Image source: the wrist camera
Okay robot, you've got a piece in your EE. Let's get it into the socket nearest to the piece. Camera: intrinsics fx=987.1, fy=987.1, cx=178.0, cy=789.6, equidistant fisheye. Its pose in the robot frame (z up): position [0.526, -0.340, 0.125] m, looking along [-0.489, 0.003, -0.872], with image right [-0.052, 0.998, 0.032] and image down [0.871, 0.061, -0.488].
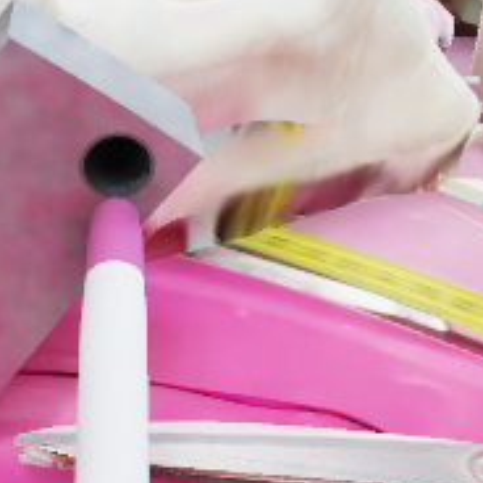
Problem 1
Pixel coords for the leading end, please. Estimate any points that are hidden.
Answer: [115, 207]
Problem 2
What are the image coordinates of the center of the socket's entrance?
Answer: [117, 165]
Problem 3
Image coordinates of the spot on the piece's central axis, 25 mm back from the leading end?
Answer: [113, 320]
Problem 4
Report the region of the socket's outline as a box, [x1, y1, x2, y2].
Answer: [83, 136, 151, 194]
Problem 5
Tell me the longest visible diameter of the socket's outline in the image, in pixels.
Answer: 68 px
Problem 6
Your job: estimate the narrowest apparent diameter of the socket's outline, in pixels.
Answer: 57 px
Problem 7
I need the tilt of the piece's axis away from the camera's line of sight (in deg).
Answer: 41°
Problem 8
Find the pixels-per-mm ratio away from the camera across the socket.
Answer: 5.7
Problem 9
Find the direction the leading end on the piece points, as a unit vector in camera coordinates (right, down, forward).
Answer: [-0.02, -0.96, 0.26]
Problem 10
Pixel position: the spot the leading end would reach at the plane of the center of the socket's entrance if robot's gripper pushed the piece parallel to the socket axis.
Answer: [115, 205]
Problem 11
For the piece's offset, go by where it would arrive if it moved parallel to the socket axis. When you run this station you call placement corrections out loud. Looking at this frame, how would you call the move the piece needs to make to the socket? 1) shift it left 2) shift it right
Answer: 2
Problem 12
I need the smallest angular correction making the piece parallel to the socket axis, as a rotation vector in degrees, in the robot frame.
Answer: [2, -14, 3]
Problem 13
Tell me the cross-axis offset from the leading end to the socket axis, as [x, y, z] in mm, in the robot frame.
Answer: [0.0, 0.3, 7.1]
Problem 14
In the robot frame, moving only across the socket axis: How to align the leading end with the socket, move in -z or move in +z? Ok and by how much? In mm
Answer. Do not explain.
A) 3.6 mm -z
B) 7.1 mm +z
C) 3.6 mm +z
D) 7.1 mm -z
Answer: B
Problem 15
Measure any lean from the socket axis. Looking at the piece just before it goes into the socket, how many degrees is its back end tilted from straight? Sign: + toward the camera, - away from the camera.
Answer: -14°
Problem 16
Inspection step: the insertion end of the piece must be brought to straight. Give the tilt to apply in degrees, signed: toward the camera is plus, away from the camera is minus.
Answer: -14°
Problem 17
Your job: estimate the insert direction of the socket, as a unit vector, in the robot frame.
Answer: [-0.99, -0.14, 0.00]
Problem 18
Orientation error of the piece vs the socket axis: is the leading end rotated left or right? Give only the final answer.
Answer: Right
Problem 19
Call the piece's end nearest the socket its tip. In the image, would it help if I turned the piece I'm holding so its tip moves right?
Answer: No
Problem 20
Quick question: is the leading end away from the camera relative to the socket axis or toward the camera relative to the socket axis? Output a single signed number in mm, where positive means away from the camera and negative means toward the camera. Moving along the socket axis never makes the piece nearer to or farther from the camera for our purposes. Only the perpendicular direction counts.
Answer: 7.1
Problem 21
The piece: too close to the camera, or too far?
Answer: Too far
